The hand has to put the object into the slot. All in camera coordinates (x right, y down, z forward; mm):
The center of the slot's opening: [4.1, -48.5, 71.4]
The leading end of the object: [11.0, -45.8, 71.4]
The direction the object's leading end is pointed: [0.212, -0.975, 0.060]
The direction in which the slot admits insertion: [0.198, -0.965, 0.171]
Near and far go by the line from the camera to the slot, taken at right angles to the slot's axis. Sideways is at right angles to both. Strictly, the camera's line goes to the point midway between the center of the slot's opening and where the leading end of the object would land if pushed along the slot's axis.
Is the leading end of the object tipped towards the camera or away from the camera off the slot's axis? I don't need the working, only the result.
Towards
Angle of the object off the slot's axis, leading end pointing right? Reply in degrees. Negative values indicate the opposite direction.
0
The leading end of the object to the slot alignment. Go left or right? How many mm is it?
7.2 mm left
